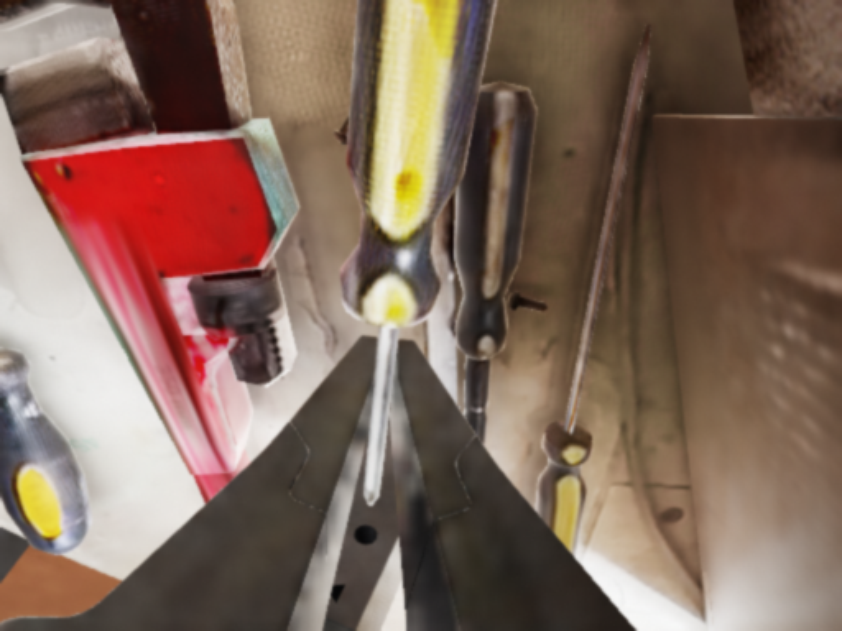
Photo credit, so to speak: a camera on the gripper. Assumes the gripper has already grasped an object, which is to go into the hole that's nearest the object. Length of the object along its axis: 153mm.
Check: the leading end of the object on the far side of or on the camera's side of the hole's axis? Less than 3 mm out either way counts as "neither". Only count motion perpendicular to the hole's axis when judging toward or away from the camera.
Far side
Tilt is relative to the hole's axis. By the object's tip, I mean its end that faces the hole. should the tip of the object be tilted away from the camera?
no
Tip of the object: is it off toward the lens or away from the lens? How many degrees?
Away from the lens, 5°
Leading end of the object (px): (370, 503)
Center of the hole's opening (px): (365, 534)
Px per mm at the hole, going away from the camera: 3.1
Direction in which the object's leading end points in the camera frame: [-0.14, 0.83, 0.54]
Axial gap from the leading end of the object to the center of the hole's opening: 0.72 cm
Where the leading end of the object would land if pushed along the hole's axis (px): (368, 520)
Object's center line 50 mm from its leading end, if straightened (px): (388, 351)
